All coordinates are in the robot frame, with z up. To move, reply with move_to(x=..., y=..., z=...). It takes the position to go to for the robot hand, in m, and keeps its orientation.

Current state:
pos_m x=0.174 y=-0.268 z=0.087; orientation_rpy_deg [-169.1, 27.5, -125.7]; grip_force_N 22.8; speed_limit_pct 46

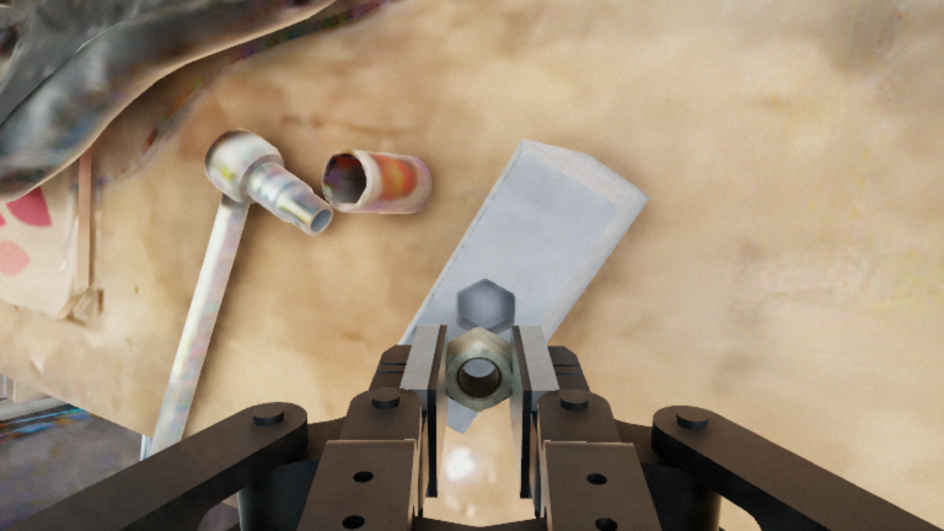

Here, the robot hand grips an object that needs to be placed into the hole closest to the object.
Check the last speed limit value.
46%
